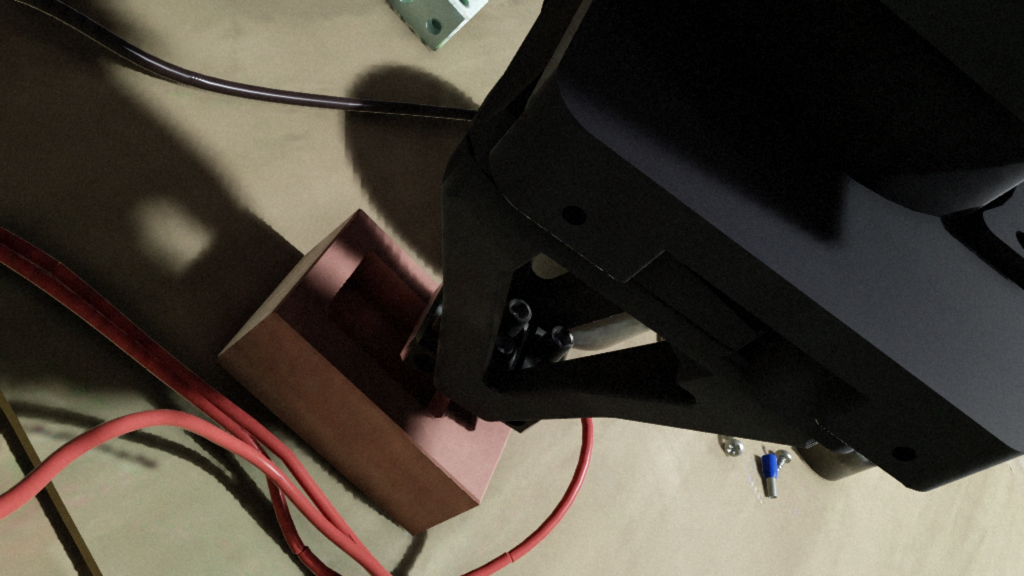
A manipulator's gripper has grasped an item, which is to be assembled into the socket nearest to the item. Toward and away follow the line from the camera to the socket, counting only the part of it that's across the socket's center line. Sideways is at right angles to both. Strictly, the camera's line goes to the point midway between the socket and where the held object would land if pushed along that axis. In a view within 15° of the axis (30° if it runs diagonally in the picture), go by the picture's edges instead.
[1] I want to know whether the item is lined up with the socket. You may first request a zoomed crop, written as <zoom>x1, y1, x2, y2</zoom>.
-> <zoom>250, 160, 620, 530</zoom>
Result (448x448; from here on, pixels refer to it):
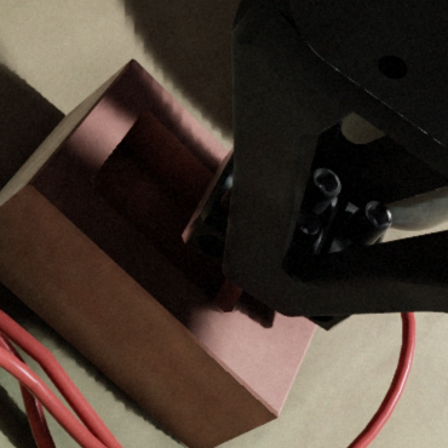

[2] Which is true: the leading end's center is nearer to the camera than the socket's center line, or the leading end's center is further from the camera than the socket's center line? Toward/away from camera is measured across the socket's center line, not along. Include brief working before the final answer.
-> Leading end at (274,246), socket at (186,210)
Gap along the axis ≈ 5.8 mm
Pushed straight in, it lands at (253,258)
Its miss has a component of 30.3 px further from the camera
Scale that way ≈ 3.82 px/mm
Offset = 30.3 / 3.82 = 7.9 mm
=> further

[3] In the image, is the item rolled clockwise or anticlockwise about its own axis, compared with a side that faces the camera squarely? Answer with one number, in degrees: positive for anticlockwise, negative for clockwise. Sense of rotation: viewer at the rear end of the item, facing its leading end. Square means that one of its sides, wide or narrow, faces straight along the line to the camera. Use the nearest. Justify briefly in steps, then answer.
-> Across its leading end, its midline runs from (200,199) to (347,291)
Square to the camera, that would run from (212,184) to (337,307)
So it's rolled about 16° anticlockwise
=> 16

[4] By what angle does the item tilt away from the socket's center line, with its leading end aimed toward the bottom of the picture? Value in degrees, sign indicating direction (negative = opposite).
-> 9

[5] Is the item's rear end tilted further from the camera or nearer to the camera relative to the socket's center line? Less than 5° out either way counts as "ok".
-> nearer

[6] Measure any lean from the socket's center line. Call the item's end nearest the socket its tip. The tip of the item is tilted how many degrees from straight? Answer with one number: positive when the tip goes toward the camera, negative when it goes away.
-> -11°

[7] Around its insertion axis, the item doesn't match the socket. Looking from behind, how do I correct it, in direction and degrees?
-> Clockwise by 4°

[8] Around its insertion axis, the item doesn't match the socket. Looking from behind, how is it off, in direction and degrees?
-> Counter-clockwise by 4°

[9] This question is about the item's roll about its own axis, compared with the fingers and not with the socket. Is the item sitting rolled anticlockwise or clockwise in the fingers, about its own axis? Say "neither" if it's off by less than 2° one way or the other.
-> neither

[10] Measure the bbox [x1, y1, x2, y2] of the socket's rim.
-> [87, 108, 273, 316]

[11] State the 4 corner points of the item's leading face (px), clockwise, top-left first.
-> (222,159), (363,248), (329,337), (176,243)

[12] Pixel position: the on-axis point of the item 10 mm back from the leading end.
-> (300,219)

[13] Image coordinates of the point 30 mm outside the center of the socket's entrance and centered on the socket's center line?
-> (300,132)
